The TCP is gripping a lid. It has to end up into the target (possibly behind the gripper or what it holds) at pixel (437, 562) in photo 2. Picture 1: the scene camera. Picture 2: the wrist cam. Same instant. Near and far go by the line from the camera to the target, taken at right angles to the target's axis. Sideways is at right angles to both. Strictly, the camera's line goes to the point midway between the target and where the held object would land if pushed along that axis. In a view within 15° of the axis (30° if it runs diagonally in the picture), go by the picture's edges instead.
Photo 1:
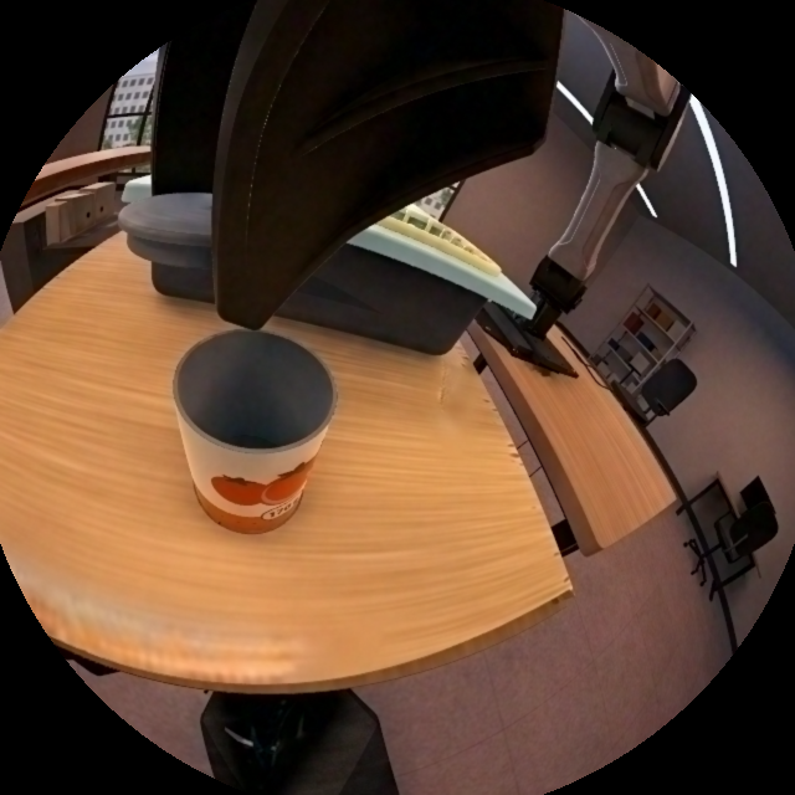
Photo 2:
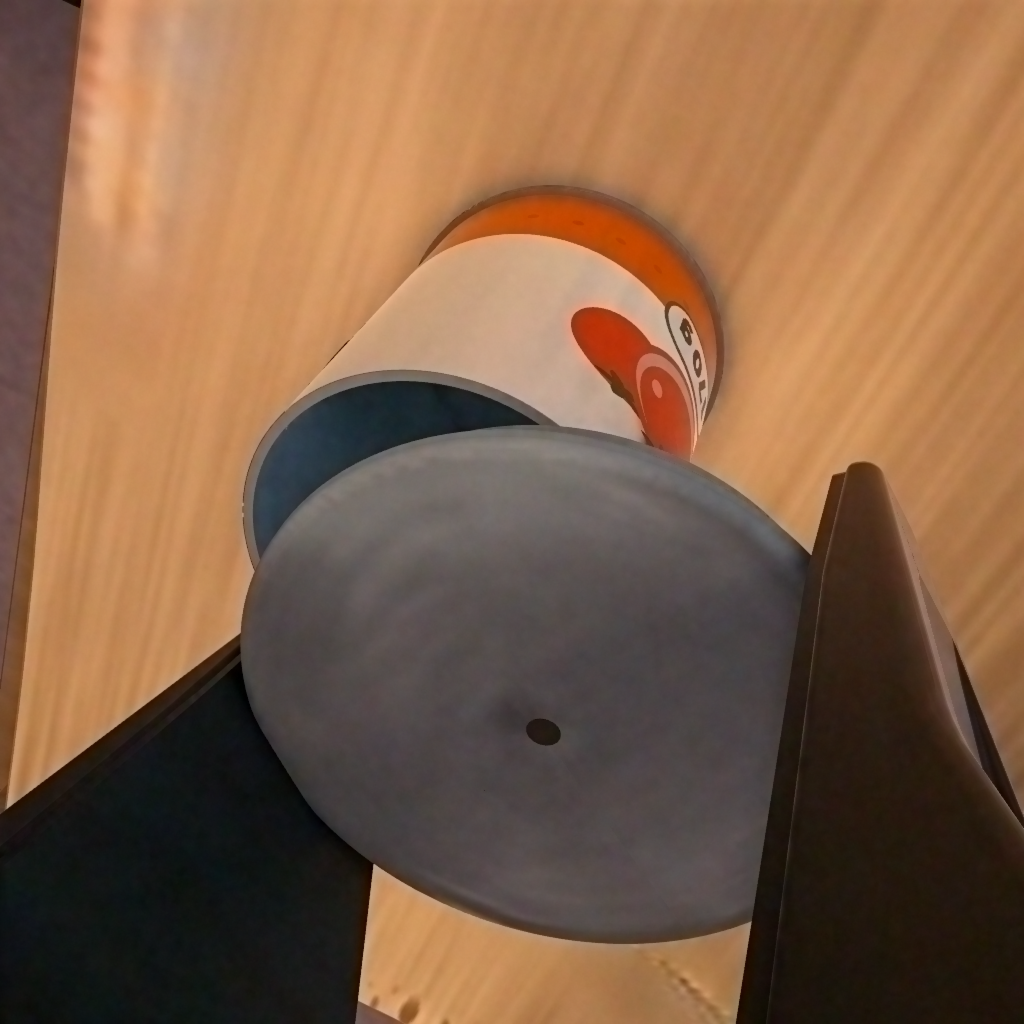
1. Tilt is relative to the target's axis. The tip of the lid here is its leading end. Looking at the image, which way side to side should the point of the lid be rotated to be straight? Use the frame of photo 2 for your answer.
Right
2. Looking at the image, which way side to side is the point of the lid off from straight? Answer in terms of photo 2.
Left
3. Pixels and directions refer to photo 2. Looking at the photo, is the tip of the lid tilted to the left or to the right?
To the left.
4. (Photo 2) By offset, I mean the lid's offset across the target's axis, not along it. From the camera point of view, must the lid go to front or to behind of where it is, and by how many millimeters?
To behind, 20 mm
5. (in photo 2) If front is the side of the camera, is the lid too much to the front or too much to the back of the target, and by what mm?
Too much to the front, 20 mm.
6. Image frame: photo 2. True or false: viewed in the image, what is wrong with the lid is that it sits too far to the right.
True
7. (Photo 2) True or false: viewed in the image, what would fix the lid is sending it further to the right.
False
